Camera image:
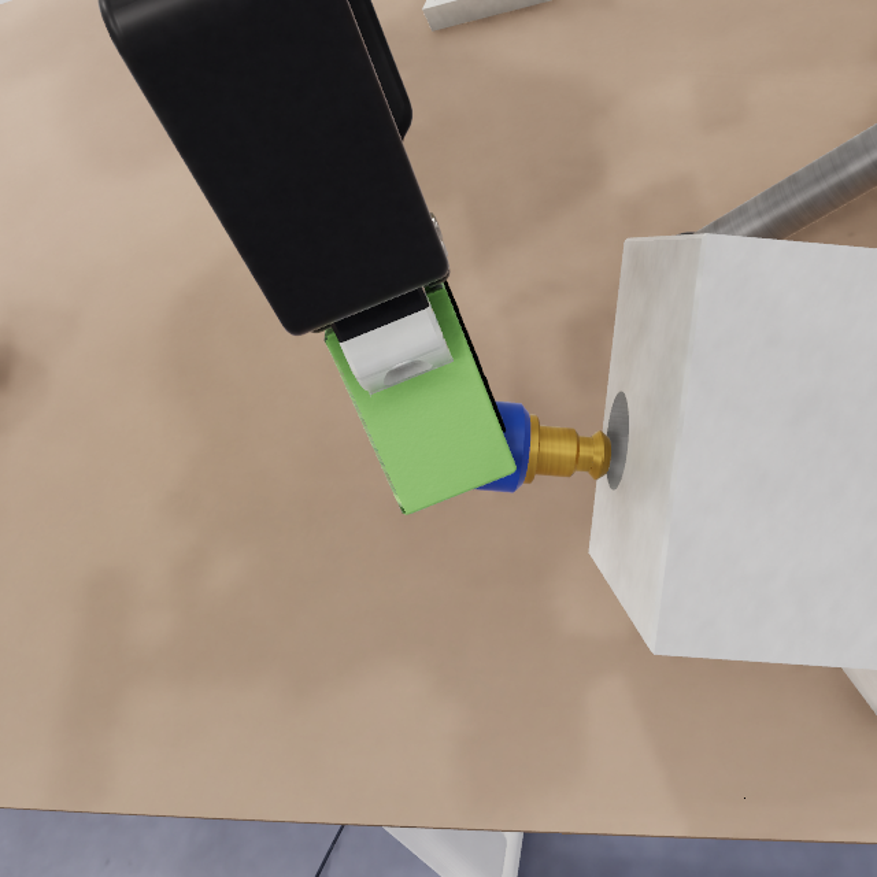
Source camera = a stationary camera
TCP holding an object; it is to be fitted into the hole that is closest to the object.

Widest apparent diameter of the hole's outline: 99 px
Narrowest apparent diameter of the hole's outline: 22 px
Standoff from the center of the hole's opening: 0.0015 m
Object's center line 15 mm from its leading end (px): (533, 449)
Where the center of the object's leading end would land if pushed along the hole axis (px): (614, 456)
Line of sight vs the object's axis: 76°
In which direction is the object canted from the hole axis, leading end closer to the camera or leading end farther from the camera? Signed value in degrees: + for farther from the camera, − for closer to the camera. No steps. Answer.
+1
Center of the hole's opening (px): (616, 440)
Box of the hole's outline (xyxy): [605, 391, 629, 490]
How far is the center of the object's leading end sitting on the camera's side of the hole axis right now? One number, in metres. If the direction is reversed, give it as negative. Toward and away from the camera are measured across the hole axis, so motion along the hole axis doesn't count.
-0.0011
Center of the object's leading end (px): (607, 456)
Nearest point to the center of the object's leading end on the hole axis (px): (609, 440)
